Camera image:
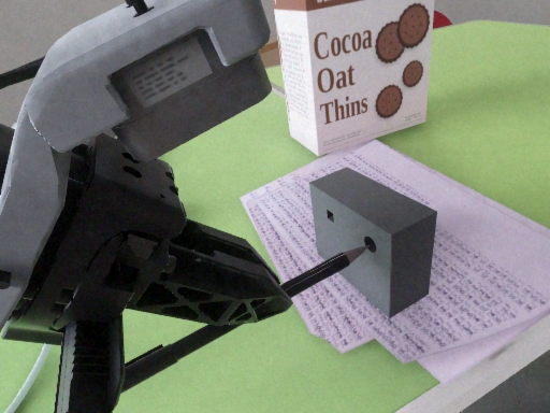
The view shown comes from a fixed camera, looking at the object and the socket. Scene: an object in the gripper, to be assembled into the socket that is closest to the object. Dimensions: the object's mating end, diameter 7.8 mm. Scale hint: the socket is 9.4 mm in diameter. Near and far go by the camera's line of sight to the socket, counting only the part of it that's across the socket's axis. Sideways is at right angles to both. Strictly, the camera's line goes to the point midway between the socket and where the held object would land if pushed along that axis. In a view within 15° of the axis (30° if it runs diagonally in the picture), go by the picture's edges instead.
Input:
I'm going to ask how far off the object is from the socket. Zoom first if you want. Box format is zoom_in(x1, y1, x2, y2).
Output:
zoom_in(300, 200, 410, 310)
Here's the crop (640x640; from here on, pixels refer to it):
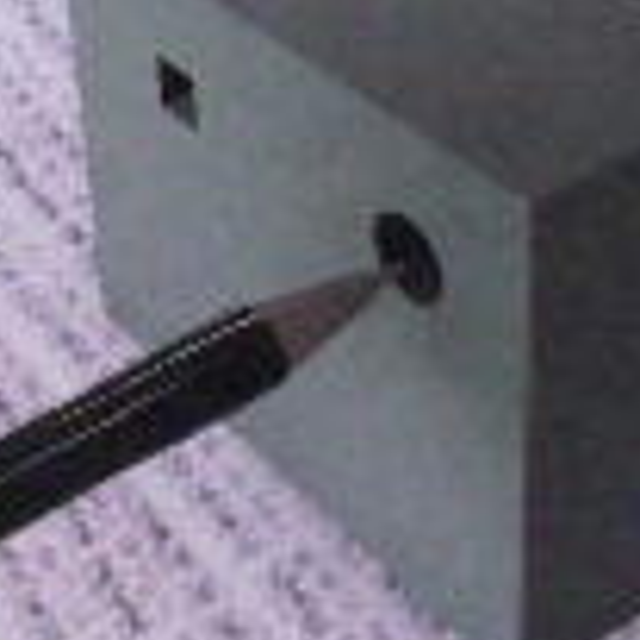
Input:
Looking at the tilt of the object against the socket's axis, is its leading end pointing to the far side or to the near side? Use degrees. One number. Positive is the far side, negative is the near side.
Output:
-3
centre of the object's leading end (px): [402, 266]
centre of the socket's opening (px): [408, 258]
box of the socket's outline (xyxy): [373, 210, 443, 306]
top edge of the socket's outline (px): [382, 212]
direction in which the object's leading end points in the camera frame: [0.87, -0.40, 0.29]
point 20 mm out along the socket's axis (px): [231, 350]
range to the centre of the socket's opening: 19.1 cm
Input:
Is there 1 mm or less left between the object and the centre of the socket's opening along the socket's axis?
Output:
yes
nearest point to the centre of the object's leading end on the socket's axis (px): [401, 261]
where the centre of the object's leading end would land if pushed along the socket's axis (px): [409, 263]
